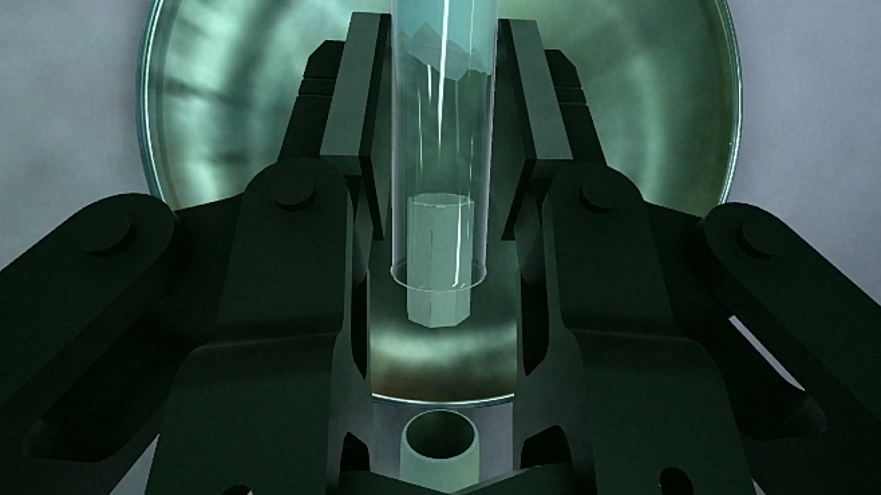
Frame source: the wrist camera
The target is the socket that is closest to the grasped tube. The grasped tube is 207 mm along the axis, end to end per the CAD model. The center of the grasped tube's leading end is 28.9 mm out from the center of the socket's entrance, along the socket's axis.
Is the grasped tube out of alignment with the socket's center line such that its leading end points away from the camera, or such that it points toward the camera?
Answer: Away

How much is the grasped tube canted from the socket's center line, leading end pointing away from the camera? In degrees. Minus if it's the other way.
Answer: 4

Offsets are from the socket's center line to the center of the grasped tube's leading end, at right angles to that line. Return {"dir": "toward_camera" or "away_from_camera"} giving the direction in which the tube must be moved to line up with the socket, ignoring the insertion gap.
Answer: {"dir": "toward_camera"}

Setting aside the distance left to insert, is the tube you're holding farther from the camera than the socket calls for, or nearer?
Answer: Farther

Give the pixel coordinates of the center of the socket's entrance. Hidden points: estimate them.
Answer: x=440, y=433

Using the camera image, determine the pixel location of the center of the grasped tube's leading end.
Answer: x=437, y=311

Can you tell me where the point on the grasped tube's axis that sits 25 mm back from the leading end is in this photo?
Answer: x=440, y=204

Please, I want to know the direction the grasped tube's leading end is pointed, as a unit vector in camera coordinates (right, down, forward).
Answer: [-0.03, 0.97, 0.24]

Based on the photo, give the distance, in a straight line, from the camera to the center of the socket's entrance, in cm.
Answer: 10.8 cm

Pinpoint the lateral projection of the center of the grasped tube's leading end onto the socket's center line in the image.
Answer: x=443, y=316

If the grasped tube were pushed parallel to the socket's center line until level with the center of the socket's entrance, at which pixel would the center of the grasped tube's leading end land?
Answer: x=434, y=425

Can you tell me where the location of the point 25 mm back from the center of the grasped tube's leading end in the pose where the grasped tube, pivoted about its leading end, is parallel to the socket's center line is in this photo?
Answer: x=440, y=203
